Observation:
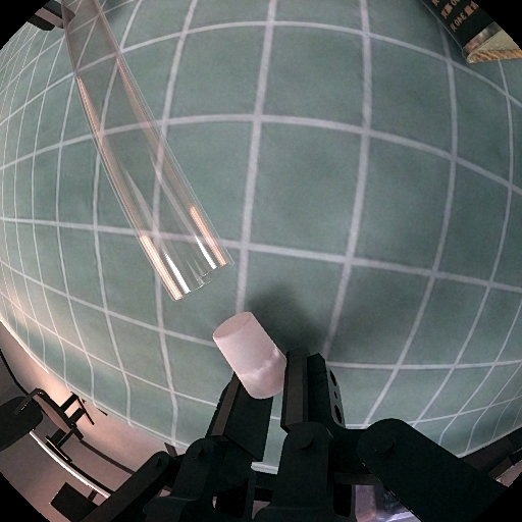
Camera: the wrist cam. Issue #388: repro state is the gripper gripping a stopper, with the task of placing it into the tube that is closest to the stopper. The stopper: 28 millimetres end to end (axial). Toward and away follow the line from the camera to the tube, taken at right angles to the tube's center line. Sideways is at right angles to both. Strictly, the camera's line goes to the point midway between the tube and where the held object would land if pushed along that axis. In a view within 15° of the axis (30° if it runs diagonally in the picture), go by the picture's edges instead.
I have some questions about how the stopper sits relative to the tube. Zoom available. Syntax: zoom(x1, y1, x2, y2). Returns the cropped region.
zoom(120, 200, 310, 390)
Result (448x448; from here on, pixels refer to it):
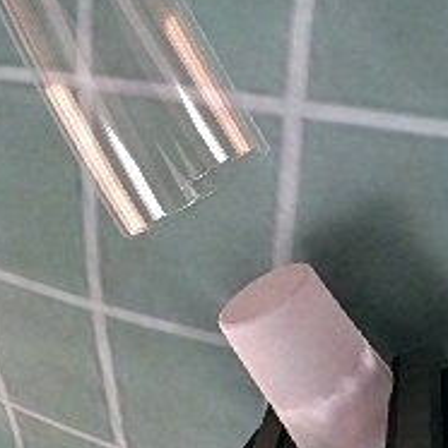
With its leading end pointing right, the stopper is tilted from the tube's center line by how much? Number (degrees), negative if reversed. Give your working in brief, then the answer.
Leading end at (262, 292)
20 mm back along its center line: (331, 390)
If it were straight, that would be at (330, 389)
The difference has a component of 0.5 px right
At about 6.34 px/mm, that's 0.5 / 6.34 = 0.1 mm
Its rear end leans asin(0.1 / 20) = 0° that way
Answer: 0
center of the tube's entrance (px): (196, 192)
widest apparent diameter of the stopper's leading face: 110 px
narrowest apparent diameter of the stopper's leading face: 34 px
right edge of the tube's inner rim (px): (262, 151)
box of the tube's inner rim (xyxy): [132, 152, 263, 234]
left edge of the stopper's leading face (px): (216, 322)
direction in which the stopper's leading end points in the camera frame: [-0.50, -0.86, -0.15]
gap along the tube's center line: 18.7 mm
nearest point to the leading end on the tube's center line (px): (279, 319)
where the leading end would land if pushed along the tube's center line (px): (192, 183)
